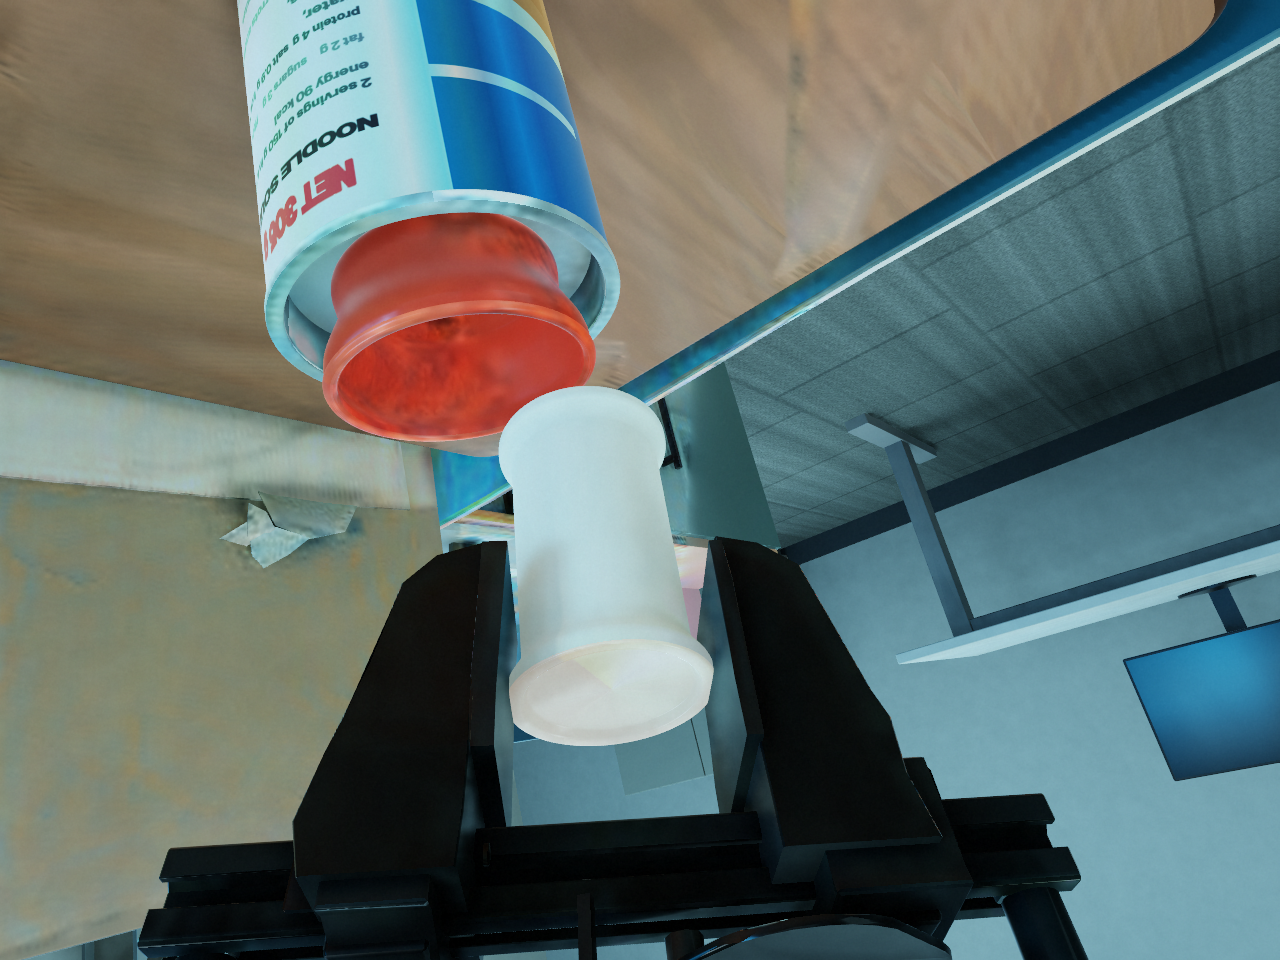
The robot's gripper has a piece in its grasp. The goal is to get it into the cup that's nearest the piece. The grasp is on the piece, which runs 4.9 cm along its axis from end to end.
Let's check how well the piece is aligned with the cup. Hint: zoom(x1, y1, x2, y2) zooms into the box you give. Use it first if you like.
zoom(90, 90, 830, 830)
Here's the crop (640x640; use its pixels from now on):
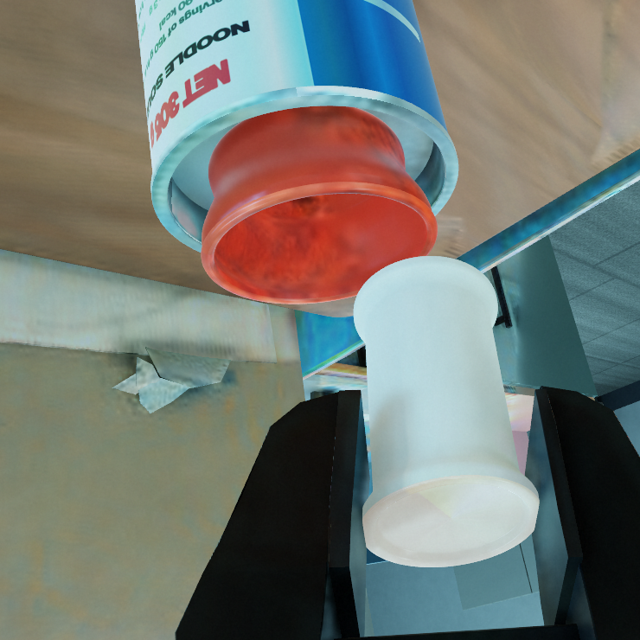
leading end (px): [425, 308]
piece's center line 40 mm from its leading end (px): [446, 477]
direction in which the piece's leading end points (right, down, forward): [-0.13, -0.74, 0.67]
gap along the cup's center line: 15 mm
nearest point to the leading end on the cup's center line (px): [337, 320]
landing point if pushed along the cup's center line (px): [411, 245]

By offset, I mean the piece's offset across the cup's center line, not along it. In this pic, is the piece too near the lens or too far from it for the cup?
Too far

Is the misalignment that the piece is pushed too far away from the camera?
Yes

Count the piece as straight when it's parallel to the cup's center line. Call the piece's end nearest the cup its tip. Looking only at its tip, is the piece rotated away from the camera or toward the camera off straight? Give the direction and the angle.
Away from the camera, 22°

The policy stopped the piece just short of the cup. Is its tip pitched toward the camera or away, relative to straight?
Its tip is pitched away from the camera.

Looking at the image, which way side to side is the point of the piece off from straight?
Right

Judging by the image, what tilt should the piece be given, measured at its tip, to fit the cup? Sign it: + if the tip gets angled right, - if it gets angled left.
-6°
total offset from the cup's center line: 18 mm
